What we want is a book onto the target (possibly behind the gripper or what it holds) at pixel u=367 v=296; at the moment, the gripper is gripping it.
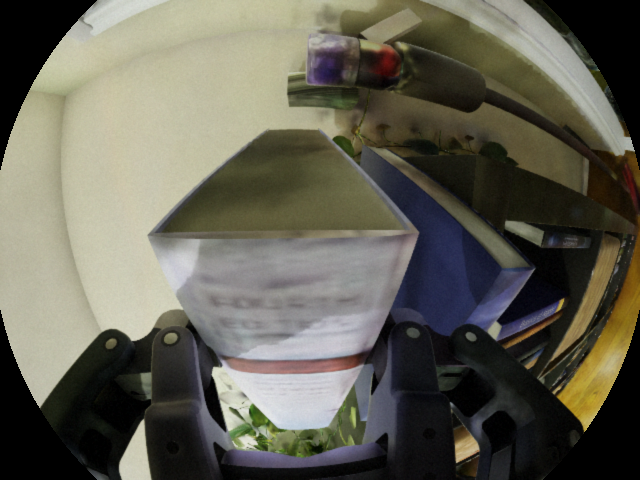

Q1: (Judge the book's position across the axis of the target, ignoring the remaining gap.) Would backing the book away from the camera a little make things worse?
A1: No
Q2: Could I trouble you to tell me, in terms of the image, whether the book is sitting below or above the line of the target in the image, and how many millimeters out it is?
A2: Above, 13 mm
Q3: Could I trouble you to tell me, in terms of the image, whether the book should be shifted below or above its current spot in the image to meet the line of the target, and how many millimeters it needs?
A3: Below, 13 mm
